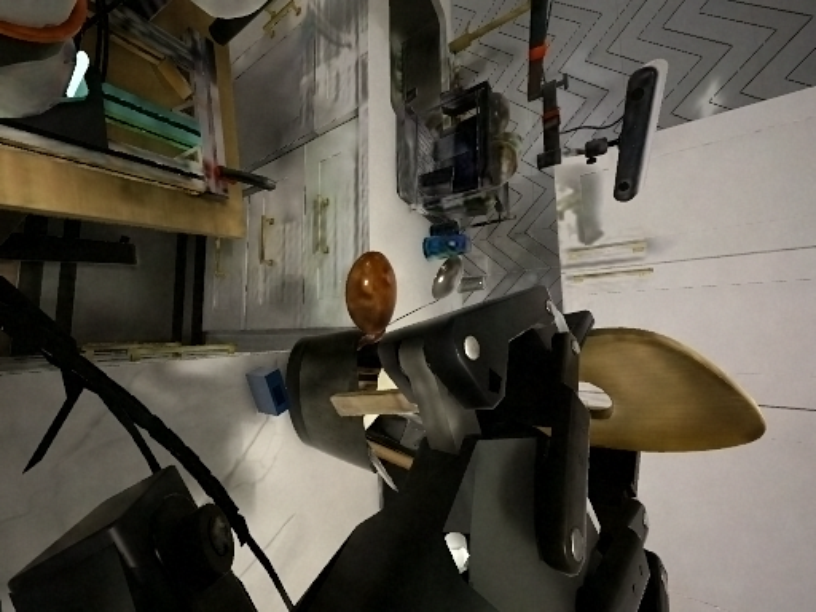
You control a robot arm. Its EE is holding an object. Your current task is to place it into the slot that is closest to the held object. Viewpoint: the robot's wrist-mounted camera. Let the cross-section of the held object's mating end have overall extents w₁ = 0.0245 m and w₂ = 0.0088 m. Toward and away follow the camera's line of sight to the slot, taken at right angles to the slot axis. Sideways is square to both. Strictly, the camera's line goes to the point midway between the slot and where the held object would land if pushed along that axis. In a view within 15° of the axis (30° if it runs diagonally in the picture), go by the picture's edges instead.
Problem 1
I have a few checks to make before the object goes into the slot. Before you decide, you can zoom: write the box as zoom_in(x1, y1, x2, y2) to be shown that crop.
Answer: zoom_in(230, 300, 440, 510)
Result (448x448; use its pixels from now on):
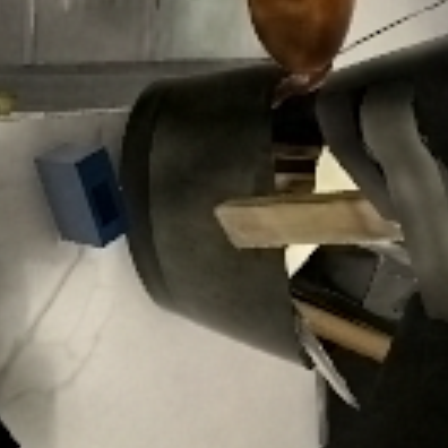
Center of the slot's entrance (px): (105, 203)
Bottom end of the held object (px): (229, 223)
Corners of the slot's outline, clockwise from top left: (90, 188), (106, 178), (119, 217), (103, 227)
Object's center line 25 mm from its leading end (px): (252, 222)
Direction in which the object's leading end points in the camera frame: [-0.64, 0.29, 0.71]
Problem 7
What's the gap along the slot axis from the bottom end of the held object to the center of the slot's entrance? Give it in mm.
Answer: Hard to tell at this size: roughly 80 to 123 mm. A closer look would help.
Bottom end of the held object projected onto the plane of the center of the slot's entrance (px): (105, 203)
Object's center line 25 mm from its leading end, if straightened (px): (265, 229)
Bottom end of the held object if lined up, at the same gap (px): (229, 223)
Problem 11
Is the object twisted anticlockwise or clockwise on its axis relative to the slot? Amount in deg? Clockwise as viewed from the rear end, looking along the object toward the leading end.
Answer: Anticlockwise, 4°
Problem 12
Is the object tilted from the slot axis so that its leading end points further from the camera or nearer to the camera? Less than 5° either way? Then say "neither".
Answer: Further
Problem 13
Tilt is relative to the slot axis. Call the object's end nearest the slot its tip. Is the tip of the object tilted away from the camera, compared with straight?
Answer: Yes
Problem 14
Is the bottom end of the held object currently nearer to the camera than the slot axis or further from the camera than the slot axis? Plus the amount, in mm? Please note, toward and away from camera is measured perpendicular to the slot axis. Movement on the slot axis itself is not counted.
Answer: Hard to tell from this view: somewhere between 7 mm nearer and 4 mm further. I'd look again from closer, or from another side.
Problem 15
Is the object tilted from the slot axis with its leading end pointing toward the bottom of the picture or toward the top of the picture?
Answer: Down
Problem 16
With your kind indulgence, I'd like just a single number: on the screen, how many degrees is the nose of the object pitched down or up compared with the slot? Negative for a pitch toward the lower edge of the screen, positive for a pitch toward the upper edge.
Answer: -6°
